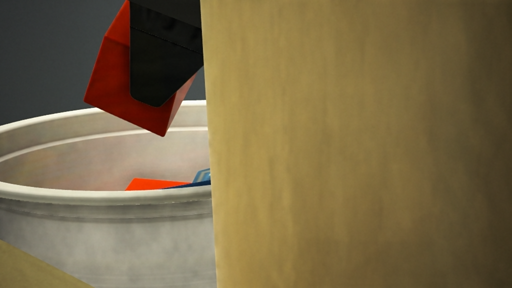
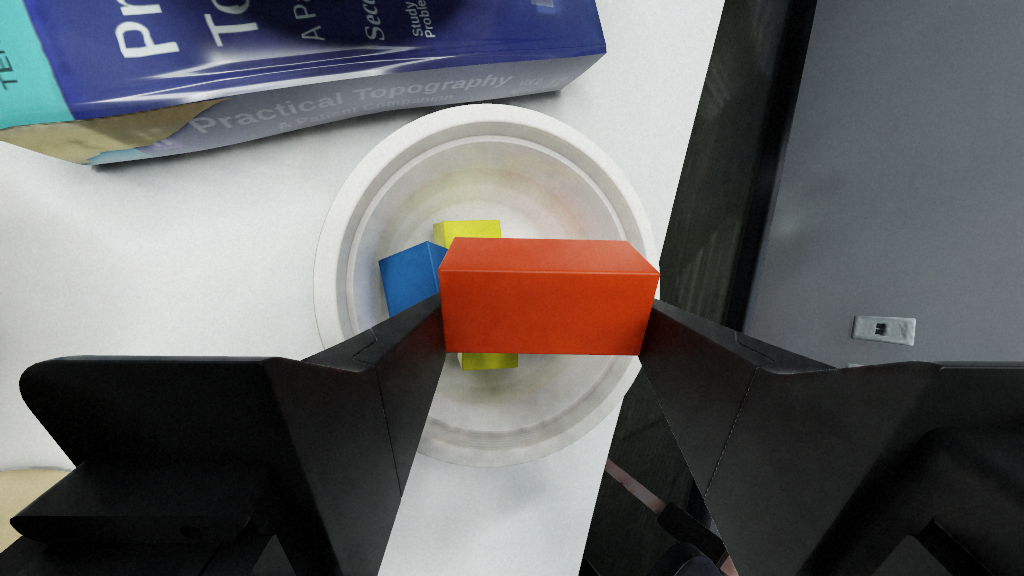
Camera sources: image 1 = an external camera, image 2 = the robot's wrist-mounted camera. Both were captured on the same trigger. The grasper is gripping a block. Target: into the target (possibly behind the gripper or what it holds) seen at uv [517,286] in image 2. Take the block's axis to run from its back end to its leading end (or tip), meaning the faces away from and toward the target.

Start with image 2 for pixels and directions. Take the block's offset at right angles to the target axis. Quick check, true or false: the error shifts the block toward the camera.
True
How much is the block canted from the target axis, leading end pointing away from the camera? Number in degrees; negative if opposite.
20
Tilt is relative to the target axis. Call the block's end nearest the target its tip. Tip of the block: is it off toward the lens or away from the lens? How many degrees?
Away from the lens, 20°
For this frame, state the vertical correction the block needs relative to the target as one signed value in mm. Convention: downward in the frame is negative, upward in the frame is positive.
-3.3 mm
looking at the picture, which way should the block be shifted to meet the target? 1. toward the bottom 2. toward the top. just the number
1
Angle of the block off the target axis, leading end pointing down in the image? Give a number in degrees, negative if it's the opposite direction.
-27
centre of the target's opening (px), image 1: (160, 143)
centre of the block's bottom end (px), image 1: (146, 77)
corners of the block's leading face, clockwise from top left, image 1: (130, 20), (206, 54), (163, 138), (81, 102)
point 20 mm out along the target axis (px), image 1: (157, 87)
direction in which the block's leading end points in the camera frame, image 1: [-0.34, 0.75, 0.56]
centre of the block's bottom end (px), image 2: (538, 277)
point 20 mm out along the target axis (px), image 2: (536, 286)
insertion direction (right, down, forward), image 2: [-0.33, -0.01, 0.94]
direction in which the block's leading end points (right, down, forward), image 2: [0.00, -0.48, 0.88]
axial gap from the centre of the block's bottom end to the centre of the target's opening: 23.9 mm
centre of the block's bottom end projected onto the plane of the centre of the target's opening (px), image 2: (515, 278)
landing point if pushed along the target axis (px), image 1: (150, 144)
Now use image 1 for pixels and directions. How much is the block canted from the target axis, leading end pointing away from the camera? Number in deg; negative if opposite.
27
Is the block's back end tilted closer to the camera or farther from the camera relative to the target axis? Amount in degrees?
closer, 27 degrees
